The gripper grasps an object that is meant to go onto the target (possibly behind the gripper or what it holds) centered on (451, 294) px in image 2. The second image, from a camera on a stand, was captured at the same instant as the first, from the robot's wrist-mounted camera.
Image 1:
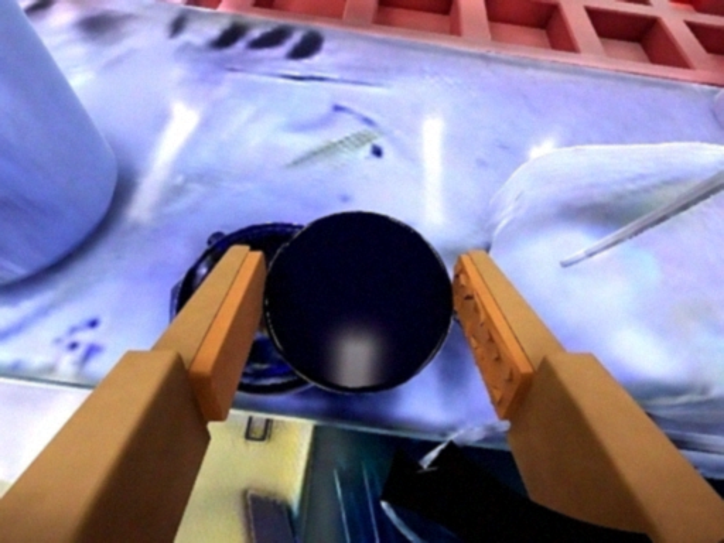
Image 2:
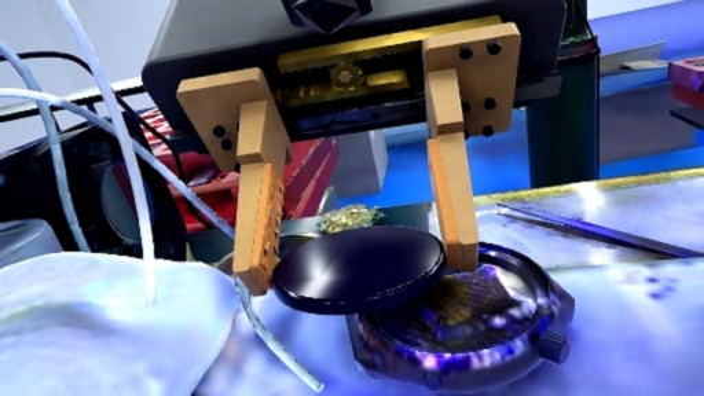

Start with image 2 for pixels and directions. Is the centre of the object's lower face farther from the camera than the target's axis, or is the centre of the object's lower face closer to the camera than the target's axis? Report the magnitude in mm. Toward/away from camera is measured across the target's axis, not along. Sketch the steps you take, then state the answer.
Image 2: lower end at x=359, y=267, target at x=451, y=294
Image 1: lower end at x=358, y=295, target at x=273, y=296
Let g be the gap along the axis, d the offset away from image 2's camera, and s the offset to the right in image 2
s ≈ -21.4 mm
In image 2 it looks 9.1 mm out along the axis: 0.8 g + 0.59 d + 0.07 s = 9.1
In image 1 it looks -6.2 mm out along the axis: 0.45 g - 0.84 d + 0.3 s = -6.2
Solving: g = 9.6 mm, d = 4.9 mm
Answer: 4.9 mm farther

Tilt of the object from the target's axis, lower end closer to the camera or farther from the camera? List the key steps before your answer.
If it were straight, the object would be seen about 59° from end-on
It's seen about 65° from end-on
Its upper end leans 65 - 59 = 6° farther from the camera, so its lower end points closer to the camera
Answer: Closer

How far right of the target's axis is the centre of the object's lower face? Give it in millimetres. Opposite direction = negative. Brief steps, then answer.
Lower end at x=359, y=267, target at x=451, y=294
Gap along the axis ≈ 9.6 mm
Pushed straight on, it lands at x=366, y=297
Its miss has a component of 83.5 px left
Scale that way ≈ 3.9 px/mm
Offset = 83.5 / 3.9 = 21.4 mm
Answer: -21.4

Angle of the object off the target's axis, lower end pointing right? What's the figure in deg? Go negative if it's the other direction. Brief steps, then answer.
Lower end at x=359, y=267
10 mm back along its center line: x=353, y=230
If it were straight, that would be at x=351, y=233
The difference has a component of 1.8 px right
At about 4.0 px/mm, that's 1.8 / 4.0 = 0.4 mm
Its upper end leans asin(0.4 / 10) = 2° that way, so its lower end points left
Answer: -2
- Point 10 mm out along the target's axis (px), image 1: x=267, y=278
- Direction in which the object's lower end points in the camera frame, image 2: [0.16, 0.95, 0.28]
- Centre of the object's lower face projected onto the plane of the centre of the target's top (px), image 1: x=356, y=311
